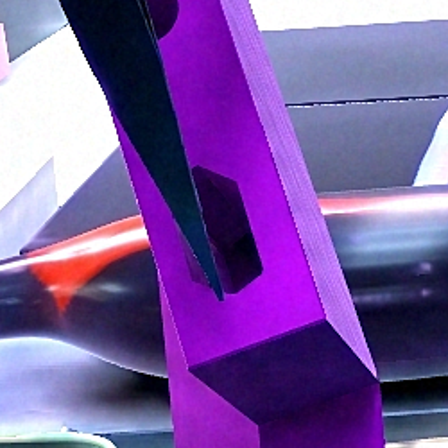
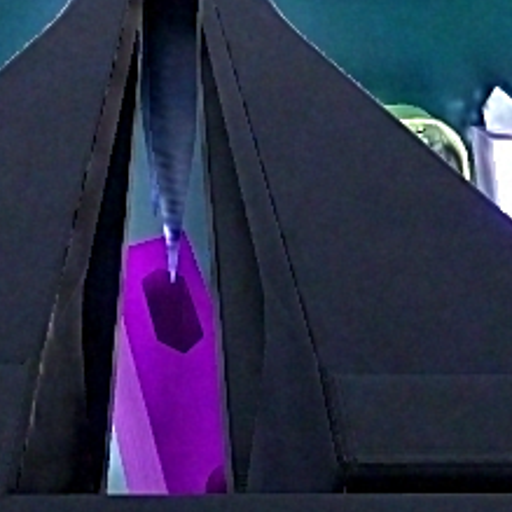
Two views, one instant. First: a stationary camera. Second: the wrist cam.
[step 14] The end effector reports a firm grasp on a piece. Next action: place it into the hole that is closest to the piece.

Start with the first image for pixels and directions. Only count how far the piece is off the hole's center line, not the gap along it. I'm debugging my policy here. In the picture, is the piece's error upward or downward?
Downward
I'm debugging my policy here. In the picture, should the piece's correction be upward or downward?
Upward
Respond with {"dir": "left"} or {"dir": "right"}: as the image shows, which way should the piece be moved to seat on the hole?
{"dir": "left"}
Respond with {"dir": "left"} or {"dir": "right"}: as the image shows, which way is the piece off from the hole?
{"dir": "right"}
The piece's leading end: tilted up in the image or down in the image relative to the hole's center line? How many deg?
15° down
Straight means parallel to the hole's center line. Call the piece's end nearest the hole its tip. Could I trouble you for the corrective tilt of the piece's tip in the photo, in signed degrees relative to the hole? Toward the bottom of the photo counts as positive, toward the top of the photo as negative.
-15°
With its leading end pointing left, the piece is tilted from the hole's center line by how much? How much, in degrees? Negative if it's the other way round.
+1
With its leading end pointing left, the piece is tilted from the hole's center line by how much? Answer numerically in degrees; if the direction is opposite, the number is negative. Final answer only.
+1
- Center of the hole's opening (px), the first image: (214, 229)
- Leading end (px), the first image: (210, 254)
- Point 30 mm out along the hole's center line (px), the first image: (157, 166)
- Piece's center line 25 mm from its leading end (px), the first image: (167, 150)
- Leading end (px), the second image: (163, 245)
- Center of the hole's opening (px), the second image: (171, 308)
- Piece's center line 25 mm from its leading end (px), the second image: (165, 185)
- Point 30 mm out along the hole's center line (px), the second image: (176, 199)
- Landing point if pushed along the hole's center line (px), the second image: (162, 280)
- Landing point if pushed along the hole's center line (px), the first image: (228, 273)
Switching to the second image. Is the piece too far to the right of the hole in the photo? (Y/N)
N
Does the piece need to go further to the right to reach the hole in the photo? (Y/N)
Y
